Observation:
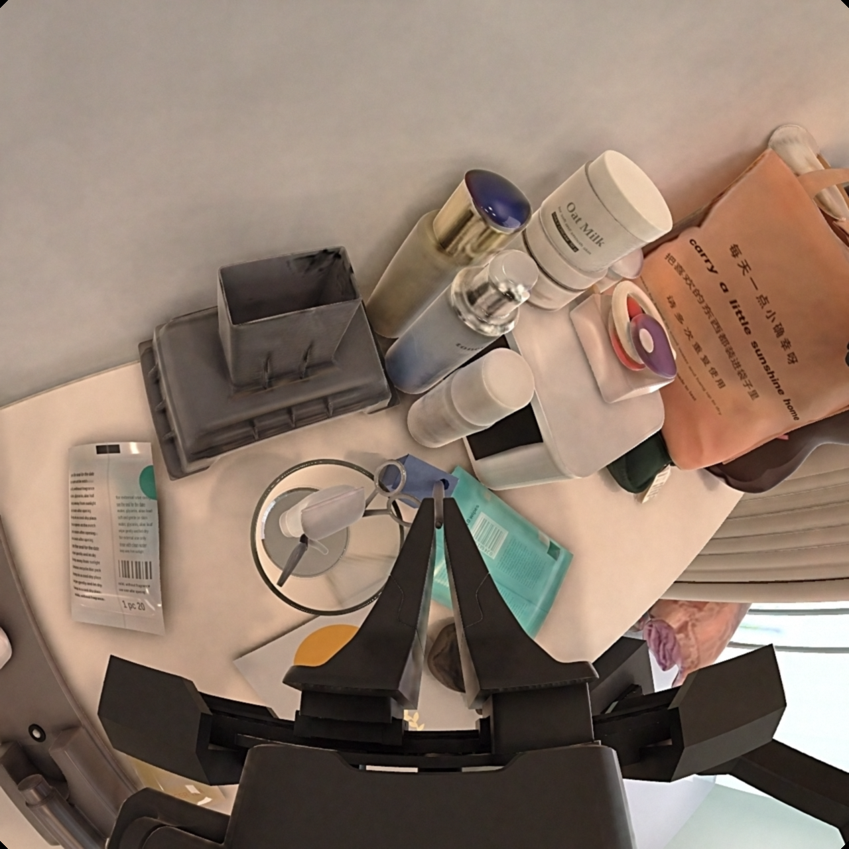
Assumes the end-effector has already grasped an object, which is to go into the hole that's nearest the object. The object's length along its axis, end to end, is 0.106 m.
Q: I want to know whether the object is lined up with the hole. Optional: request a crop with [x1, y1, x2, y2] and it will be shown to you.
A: [380, 440, 480, 540]
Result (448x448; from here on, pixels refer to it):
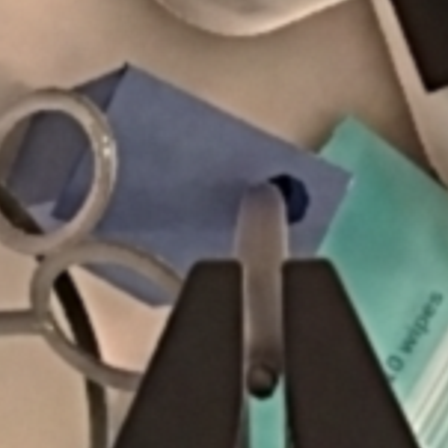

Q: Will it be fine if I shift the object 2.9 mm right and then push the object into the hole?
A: No. Tilt the object's tail end 4 degrees right and 4 degrees up in the image, pivoting on its leading end. Then make that move, and push it straight in.

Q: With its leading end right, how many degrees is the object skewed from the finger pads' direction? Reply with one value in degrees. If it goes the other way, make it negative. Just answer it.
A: 0

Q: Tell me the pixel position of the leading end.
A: (263, 200)

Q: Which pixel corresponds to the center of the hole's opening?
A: (284, 200)

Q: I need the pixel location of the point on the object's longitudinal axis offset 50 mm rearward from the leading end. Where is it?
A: (263, 264)

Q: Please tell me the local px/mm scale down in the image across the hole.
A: 7.5

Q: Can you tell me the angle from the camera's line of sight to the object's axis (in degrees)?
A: 8 degrees

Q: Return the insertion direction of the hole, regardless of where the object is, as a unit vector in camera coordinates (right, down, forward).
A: [-0.03, 0.09, 1.00]

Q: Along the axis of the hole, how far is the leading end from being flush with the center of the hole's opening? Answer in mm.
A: Hard to tell when looking along the axis: roughly 0 to 16 mm. A look from the side would settle it.

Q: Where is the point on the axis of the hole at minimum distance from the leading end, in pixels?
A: (285, 201)

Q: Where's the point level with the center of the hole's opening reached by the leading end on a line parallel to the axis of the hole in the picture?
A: (262, 199)
